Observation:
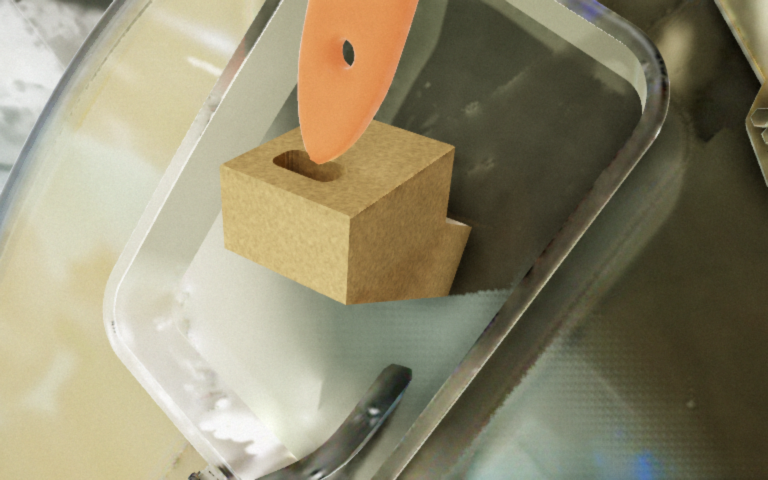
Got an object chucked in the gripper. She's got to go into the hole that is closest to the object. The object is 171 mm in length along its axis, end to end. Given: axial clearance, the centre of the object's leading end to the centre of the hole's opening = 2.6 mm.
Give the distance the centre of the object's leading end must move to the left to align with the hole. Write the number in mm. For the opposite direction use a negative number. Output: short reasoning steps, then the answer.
Leading end at (320, 160), hole at (309, 165)
Gap along the axis ≈ 2.6 mm
Pushed straight in, it lands at (320, 170)
Its miss has a component of 10.6 px to the right
Scale that way ≈ 4.3 px/mm
Offset = 10.6 / 4.3 = 2.5 mm
So: 2.5
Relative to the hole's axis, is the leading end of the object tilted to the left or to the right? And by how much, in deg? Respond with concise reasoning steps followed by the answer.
Leading end at (320, 160)
30 mm back along its center line: (353, 34)
If it were straight, that would be at (323, 31)
The difference has a component of 29.9 px to the right
At about 4.78 px/mm, that's 29.9 / 4.78 = 6.3 mm
Its tail end leans asin(6.3 / 30) = 12° that way, so its leading end points to the left
So: left, 12°
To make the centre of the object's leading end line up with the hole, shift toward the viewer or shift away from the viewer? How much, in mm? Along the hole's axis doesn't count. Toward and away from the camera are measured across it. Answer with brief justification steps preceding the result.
Leading end at (320, 160), hole at (309, 165)
Gap along the axis ≈ 2.6 mm
Pushed straight in, it lands at (320, 170)
Its miss has a component of 5.0 px toward the viewer
Scale that way ≈ 1.96 px/mm
Offset = 5.0 / 1.96 = 2.6 mm
So: away, 2.6 mm
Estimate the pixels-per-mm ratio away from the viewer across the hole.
1.9
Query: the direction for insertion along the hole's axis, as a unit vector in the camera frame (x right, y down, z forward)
[-0.06, 0.84, 0.54]
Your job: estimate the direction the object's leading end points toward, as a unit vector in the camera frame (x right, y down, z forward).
[-0.27, 0.83, 0.49]
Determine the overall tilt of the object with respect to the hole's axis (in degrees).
12°
